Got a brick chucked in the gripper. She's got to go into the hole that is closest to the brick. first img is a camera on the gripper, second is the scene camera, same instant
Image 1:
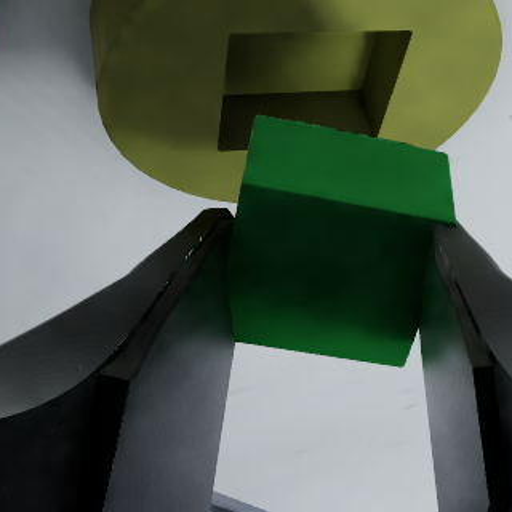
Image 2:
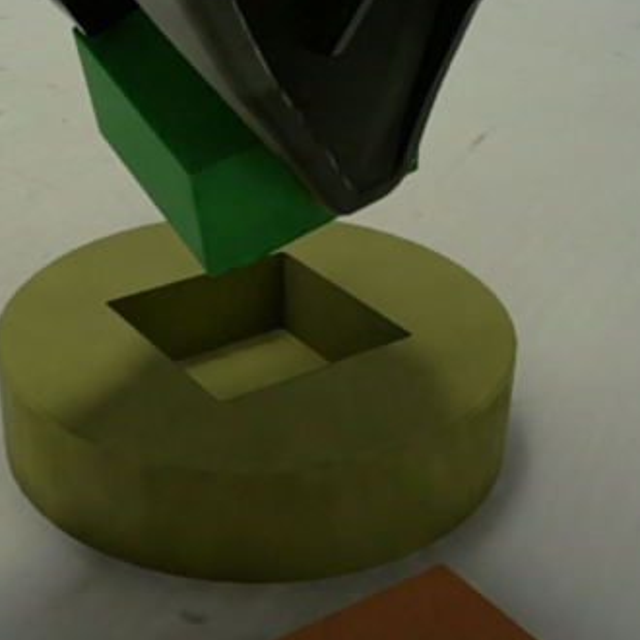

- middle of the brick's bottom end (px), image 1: [335, 193]
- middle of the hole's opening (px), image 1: [310, 93]
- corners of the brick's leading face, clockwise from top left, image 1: [272, 114], [428, 146], [390, 262], [248, 237]
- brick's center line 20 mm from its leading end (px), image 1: [331, 267]
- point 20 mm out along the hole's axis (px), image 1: [333, 180]
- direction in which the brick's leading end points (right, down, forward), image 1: [-0.04, -0.61, 0.79]
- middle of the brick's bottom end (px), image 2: [258, 175]
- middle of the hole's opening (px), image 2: [255, 318]
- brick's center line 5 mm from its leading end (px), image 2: [254, 149]
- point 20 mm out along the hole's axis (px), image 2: [256, 192]
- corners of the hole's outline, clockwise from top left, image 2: [103, 302], [283, 250], [413, 335], [220, 401]
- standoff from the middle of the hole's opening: 22.7 mm
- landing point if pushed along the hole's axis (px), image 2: [256, 318]
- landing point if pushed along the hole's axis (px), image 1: [309, 94]
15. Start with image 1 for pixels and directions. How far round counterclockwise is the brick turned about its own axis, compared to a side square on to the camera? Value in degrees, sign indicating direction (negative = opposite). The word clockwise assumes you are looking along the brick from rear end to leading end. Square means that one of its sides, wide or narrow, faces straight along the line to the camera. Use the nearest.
-9.2
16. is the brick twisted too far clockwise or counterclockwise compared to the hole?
clockwise
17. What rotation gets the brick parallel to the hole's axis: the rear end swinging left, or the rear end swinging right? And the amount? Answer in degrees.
right, 10.2°
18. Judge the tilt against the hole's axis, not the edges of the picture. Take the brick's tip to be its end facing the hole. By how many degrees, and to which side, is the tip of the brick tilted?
10.2° to the right
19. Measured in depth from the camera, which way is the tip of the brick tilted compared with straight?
Away from the camera
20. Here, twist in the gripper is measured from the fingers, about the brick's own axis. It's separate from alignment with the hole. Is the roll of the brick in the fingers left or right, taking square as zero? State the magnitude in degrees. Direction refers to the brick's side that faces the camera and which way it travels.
right, 13.3°
